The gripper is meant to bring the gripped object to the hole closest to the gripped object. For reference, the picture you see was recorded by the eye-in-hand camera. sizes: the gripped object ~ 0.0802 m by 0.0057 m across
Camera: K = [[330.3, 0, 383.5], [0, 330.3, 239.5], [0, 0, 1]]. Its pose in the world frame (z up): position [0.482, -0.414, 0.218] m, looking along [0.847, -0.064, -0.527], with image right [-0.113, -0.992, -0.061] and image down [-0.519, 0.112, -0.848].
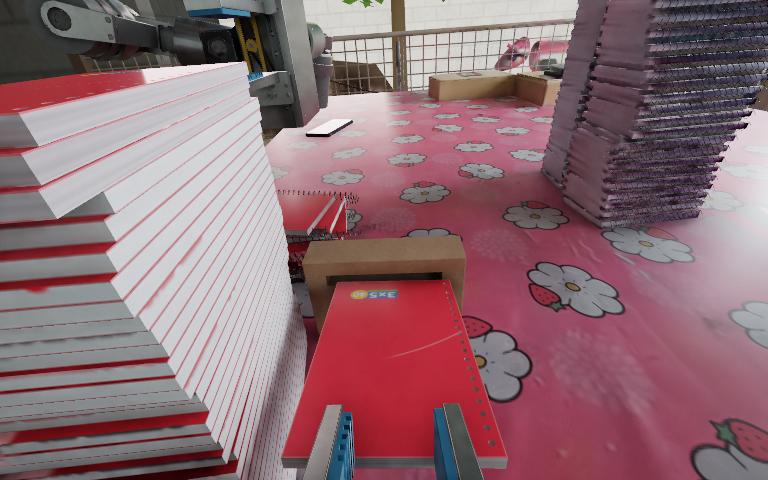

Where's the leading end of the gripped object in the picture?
(393, 284)

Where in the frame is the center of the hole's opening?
(383, 279)

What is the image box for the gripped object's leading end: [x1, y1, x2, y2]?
[337, 279, 449, 288]

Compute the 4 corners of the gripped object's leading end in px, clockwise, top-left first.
(337, 281), (449, 279), (449, 286), (338, 288)

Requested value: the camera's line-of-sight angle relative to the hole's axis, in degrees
39°

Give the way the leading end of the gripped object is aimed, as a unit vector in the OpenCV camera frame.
[0.03, -0.37, 0.93]

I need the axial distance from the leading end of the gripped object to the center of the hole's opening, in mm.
3 mm

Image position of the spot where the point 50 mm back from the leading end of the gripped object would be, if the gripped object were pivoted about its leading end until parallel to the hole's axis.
(392, 338)

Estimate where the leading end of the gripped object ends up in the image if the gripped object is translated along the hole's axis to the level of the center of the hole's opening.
(393, 281)

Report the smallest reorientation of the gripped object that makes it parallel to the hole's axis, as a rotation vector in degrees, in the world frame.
[-1, -10, -1]

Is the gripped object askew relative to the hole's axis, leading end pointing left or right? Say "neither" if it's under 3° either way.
neither

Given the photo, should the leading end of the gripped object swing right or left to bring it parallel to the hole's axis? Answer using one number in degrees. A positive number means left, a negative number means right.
0

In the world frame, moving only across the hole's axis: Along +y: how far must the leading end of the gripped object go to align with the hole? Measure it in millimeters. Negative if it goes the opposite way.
+7

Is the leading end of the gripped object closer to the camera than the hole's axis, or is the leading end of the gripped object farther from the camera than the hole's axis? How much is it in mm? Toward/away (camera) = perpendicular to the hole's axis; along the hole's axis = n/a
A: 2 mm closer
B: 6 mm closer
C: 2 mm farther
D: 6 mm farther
C

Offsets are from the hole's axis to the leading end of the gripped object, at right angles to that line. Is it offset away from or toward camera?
Away

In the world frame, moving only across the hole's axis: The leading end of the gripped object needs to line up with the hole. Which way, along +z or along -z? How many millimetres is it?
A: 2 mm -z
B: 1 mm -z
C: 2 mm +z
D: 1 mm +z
C

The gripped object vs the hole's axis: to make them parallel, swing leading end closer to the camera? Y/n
Yes

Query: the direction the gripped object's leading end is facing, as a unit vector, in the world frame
[0.98, -0.13, -0.18]
